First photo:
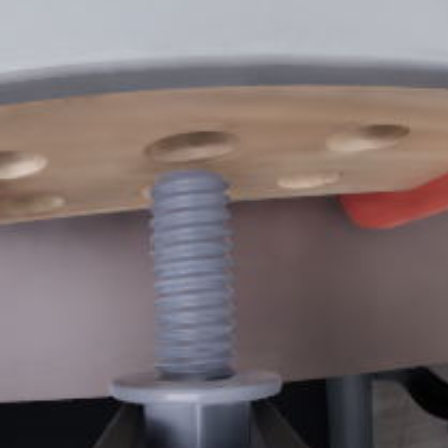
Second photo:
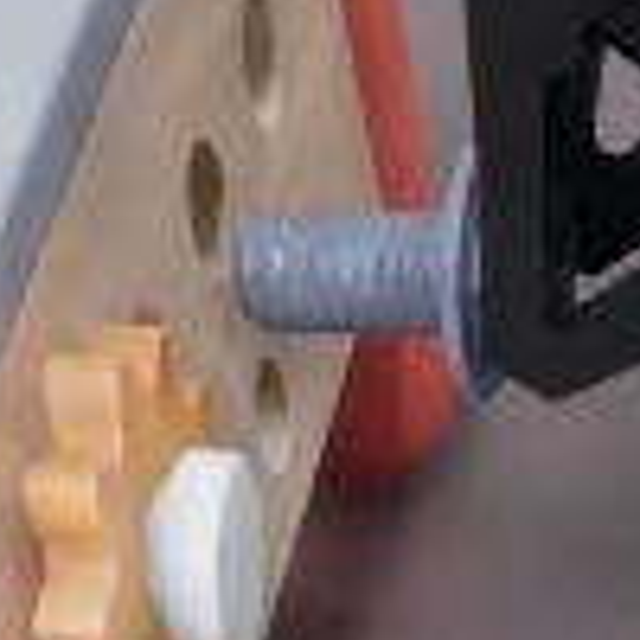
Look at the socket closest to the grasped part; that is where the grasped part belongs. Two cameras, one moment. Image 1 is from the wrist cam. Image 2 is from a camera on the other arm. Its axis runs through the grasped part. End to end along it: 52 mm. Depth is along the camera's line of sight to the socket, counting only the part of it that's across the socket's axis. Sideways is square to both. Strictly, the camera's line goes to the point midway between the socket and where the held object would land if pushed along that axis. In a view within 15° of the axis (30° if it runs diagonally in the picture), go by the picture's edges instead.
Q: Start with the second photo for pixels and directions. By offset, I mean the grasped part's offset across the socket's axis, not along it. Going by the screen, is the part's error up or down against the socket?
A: The error is down on the screen.
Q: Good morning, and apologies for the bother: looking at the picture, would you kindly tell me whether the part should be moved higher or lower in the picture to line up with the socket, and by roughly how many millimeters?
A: Higher, by 8 mm
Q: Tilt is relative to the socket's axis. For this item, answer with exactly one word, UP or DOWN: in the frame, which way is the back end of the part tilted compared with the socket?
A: DOWN
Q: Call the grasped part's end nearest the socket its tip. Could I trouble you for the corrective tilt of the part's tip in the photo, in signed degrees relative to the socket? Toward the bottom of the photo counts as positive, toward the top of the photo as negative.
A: +3°
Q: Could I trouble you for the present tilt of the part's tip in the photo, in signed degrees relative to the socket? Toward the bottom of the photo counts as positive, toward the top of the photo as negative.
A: -3°
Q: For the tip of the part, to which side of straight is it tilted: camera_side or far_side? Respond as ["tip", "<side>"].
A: ["tip", "far_side"]
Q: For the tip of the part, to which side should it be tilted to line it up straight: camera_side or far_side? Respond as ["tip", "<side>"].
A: ["tip", "camera_side"]
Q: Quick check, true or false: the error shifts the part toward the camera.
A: False
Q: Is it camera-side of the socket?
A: No.
